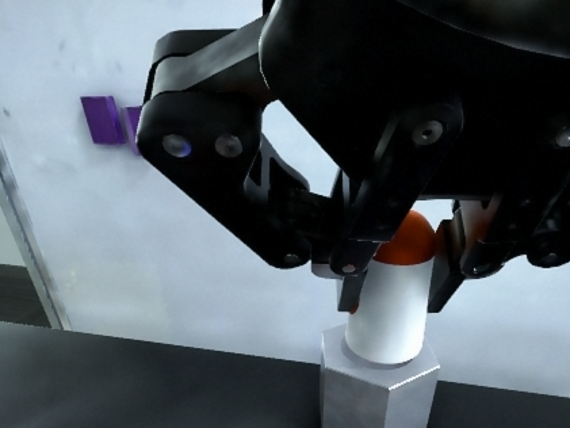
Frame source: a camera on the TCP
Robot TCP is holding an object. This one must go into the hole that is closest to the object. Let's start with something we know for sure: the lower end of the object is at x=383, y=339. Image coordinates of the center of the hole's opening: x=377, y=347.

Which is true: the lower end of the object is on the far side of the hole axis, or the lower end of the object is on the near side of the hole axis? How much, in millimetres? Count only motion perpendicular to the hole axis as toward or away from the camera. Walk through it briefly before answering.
Bottom at x=383, y=339, hole at x=377, y=347
Gap along the axis ≈ 8.3 mm
Pushed straight in, it lands at x=381, y=355
Its miss has a component of 7.3 px to the near side
Scale that way ≈ 1.24 px/mm
Offset = 7.3 / 1.24 = 5.9 mm
=> Near side, 5.9 mm

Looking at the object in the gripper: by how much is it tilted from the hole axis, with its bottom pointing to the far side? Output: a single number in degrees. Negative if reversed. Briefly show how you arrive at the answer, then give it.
If it were straight, the object would be seen about 57° from end-on
It's seen about 53° from end-on
Its tail end leans 57 - 53 = 4° to the near side, so its bottom points to the far side
=> 4
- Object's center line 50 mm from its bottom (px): x=398, y=234
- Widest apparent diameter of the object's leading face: 77 px
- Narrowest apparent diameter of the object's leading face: 46 px
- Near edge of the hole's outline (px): x=374, y=369
